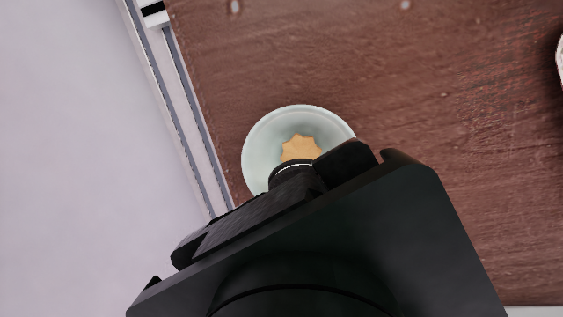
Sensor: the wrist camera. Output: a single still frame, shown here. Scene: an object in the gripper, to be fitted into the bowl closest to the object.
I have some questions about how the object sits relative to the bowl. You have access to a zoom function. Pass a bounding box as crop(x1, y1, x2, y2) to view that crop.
crop(210, 10, 450, 250)
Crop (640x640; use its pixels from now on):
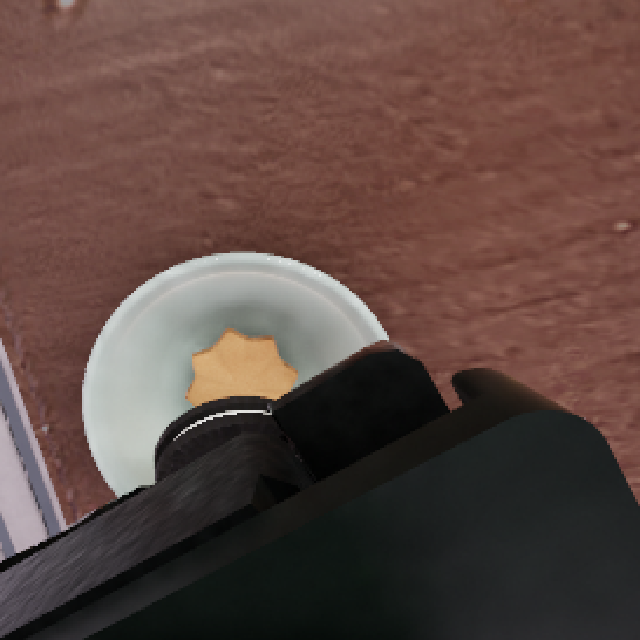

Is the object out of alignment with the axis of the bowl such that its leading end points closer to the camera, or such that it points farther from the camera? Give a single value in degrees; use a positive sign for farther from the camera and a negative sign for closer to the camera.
-23

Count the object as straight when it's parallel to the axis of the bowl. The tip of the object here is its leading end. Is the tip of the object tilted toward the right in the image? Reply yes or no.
no
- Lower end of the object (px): [232, 452]
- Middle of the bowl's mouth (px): [238, 419]
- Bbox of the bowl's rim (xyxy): [90, 264, 395, 549]
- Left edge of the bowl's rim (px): [89, 407]
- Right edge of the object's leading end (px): [310, 446]
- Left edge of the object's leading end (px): [153, 458]
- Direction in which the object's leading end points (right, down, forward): [-0.10, -0.67, 0.74]
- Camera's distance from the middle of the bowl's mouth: 17.9 cm
